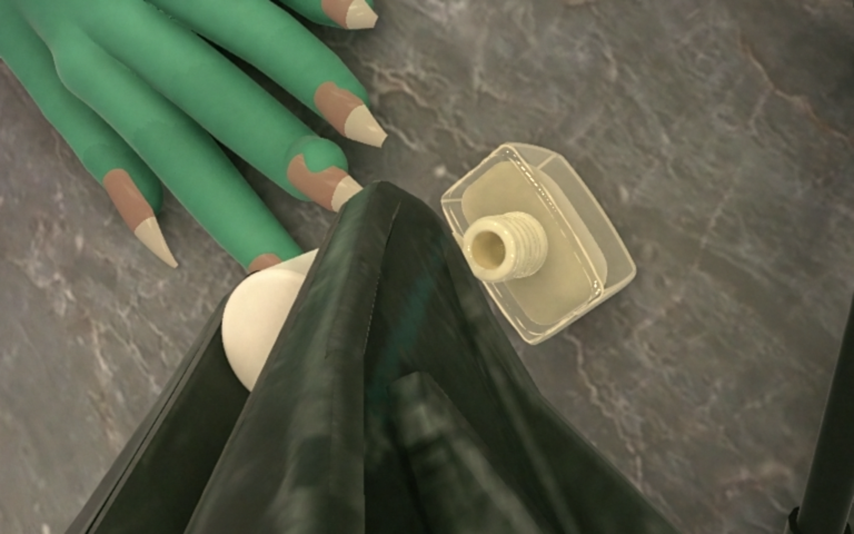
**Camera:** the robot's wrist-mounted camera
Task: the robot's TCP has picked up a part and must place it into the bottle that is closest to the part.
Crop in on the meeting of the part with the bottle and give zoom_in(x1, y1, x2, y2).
zoom_in(400, 190, 520, 310)
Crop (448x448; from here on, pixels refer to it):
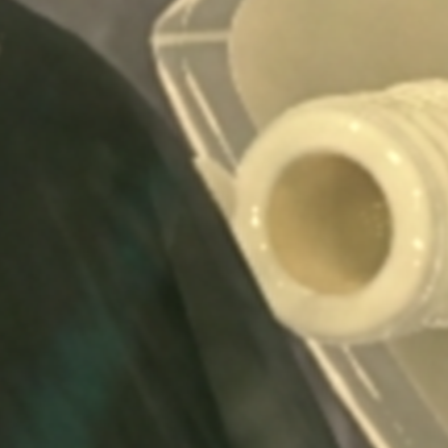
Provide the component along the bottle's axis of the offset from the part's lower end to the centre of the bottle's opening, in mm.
7.6 mm
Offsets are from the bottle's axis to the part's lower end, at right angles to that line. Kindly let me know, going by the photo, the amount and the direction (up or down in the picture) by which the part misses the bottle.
Up, 1.8 mm
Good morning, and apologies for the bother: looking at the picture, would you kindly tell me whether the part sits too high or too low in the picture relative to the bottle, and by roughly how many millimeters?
Too high, by 1.8 mm
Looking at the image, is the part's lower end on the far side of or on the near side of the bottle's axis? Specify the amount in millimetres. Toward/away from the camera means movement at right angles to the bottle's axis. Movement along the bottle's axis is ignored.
Far side, 1.8 mm
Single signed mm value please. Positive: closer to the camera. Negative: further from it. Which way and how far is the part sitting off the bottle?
-1.8
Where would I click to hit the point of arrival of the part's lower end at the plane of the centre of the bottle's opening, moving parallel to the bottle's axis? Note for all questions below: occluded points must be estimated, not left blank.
(287, 190)
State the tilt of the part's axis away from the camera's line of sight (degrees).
22 deg
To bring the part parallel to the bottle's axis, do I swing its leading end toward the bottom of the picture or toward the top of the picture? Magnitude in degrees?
Down, 9 deg
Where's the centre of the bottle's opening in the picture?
(326, 224)
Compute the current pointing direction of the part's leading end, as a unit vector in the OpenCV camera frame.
[0.36, -0.21, 0.91]
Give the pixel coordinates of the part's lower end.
(220, 196)
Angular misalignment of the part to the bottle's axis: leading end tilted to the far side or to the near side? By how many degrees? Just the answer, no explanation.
Far side, 5 deg
